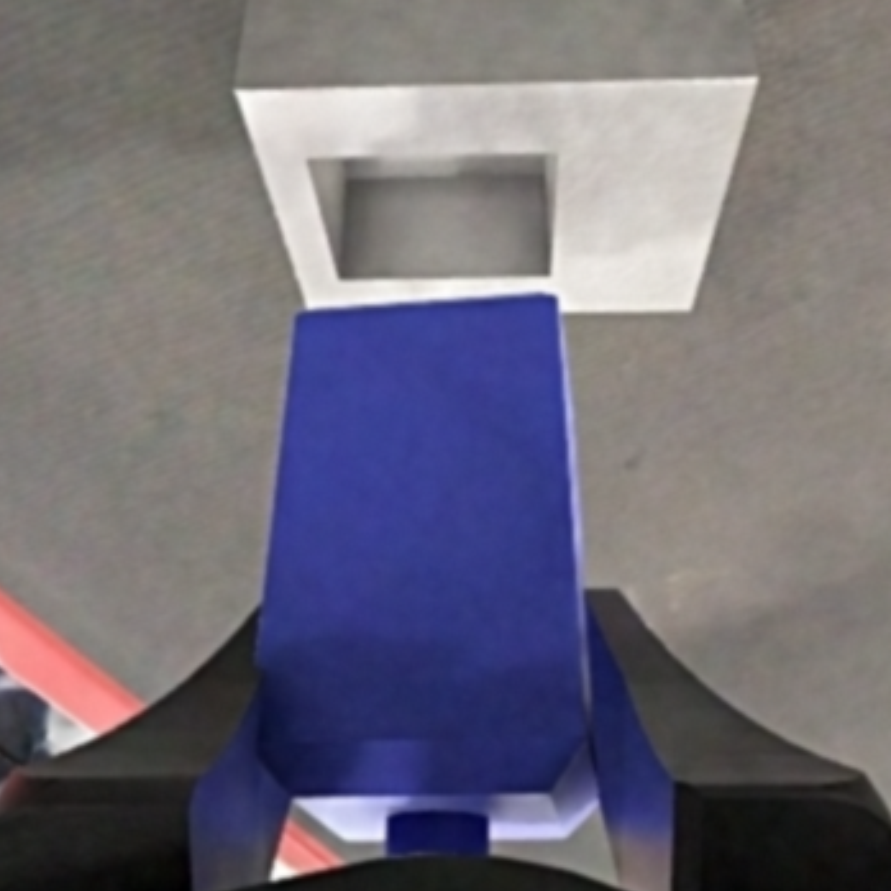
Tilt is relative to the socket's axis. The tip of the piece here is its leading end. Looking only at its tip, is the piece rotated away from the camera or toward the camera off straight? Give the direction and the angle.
Away from the camera, 5°

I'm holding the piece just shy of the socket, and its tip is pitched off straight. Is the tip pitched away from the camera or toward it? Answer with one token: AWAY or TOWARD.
AWAY

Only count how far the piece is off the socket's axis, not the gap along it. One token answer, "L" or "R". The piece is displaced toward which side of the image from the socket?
R

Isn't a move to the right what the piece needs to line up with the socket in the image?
No

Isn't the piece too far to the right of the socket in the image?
Yes

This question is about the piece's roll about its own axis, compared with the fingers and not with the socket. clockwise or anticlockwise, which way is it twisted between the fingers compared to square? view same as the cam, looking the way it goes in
anticlockwise

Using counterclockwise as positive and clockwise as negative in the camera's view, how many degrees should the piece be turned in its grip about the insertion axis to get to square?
-7°

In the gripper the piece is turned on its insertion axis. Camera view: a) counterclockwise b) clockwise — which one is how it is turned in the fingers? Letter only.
a

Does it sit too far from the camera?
No.

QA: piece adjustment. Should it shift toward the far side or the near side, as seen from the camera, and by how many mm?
Far side, 1.5 mm

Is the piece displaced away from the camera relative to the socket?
No

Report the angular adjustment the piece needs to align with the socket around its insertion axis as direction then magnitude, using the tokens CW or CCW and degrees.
CW 6
